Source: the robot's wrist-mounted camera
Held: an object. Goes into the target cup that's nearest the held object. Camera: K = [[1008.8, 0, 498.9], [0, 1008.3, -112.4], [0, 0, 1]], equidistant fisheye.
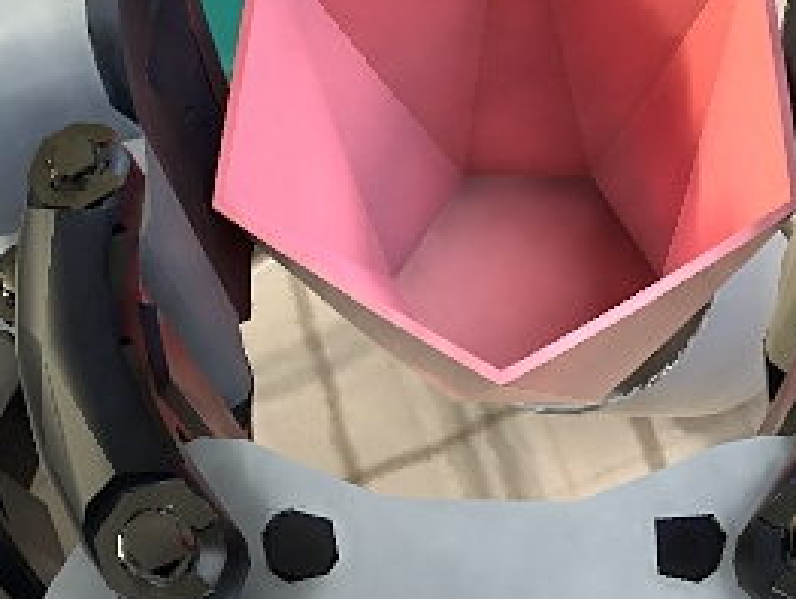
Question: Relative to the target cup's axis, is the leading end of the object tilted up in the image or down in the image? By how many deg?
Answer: down, 15 degrees
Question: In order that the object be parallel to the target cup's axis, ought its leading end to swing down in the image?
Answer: no
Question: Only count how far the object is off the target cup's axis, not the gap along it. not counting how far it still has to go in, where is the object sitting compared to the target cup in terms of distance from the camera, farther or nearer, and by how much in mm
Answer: nearer, 4.7 mm
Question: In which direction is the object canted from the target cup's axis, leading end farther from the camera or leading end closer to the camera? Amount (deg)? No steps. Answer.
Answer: farther, 19 degrees
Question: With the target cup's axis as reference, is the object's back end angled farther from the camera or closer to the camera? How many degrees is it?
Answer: closer, 19 degrees
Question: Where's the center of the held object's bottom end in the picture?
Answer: (527, 286)
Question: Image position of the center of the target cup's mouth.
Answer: (564, 249)
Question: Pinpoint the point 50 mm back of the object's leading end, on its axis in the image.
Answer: (519, 201)
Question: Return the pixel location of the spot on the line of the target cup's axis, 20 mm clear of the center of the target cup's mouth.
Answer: (525, 230)
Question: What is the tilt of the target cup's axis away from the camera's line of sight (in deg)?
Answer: 26 degrees
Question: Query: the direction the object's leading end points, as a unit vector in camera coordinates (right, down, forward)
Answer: [0.05, 0.61, 0.79]
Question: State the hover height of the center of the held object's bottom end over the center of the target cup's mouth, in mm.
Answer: 18.6 mm
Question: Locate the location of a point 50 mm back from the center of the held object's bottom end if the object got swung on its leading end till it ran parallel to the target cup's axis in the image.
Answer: (393, 234)
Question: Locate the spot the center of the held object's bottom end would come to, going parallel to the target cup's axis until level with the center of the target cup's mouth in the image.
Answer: (564, 299)
